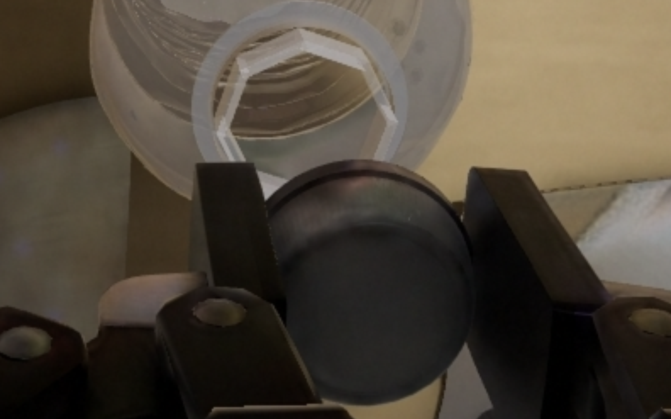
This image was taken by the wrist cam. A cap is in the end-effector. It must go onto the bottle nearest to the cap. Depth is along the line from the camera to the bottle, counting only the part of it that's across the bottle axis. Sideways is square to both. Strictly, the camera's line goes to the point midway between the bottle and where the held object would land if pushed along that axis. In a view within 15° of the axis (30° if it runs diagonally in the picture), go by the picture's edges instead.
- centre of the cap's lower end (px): (353, 268)
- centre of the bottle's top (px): (307, 128)
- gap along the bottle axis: 17.2 mm
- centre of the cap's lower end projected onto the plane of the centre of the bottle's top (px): (335, 217)
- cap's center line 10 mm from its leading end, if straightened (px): (366, 303)
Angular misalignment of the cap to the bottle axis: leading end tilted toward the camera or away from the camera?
toward
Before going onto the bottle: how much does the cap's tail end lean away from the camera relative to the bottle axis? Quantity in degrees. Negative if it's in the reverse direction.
4.2
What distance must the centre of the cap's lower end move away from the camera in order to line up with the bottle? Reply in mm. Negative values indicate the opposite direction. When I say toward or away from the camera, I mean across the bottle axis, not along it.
-13.6
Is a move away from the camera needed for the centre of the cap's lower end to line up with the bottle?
no
